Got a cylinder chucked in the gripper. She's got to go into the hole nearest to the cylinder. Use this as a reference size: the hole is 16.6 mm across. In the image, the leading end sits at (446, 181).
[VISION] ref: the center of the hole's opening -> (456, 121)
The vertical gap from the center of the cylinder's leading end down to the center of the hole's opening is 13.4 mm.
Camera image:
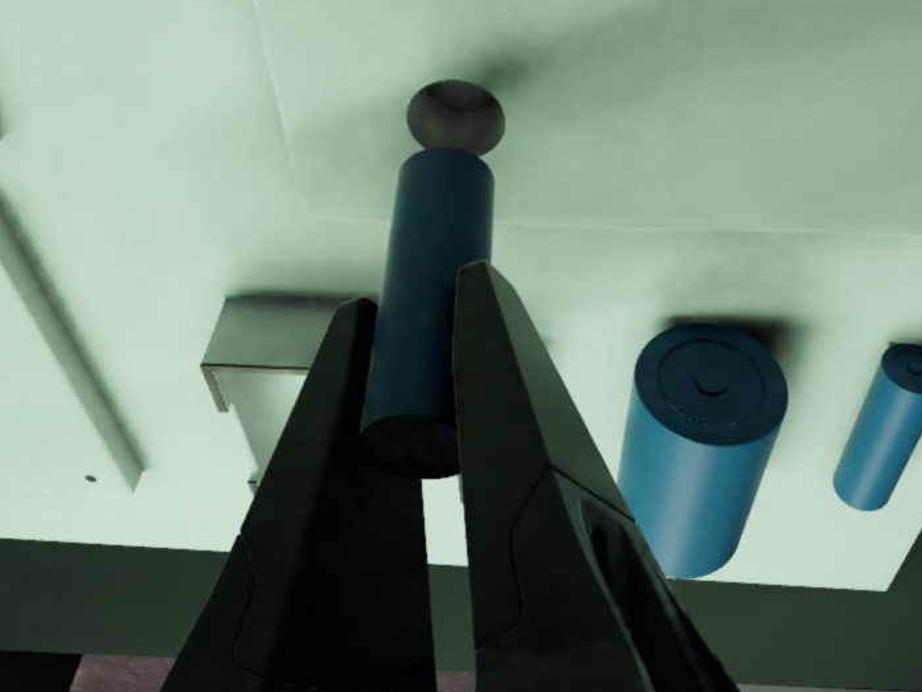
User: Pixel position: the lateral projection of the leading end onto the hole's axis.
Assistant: (447, 172)
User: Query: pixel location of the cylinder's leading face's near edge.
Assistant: (452, 145)
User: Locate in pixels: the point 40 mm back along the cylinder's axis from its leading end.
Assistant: (426, 390)
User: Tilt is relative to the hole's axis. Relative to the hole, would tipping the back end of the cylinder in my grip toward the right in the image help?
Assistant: No
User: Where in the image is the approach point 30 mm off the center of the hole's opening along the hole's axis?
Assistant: (434, 245)
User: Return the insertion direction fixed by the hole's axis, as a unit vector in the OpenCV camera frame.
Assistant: [0.08, -0.70, 0.71]
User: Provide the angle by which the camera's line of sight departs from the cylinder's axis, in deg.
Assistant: 44°
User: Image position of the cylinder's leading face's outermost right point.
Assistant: (494, 187)
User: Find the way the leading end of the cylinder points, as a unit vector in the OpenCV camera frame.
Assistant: [0.04, -0.73, 0.68]
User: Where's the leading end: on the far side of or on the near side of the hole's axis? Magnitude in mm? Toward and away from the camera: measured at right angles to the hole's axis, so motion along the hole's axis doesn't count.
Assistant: Far side, 1.8 mm
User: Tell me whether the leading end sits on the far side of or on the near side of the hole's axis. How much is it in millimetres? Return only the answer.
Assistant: Far side, 1.8 mm
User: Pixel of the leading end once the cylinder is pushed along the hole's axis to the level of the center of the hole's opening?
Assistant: (455, 129)
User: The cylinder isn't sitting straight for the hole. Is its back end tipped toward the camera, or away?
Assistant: Away
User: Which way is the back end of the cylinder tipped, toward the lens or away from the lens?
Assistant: Away from the lens
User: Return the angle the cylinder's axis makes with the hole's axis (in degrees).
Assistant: 4°
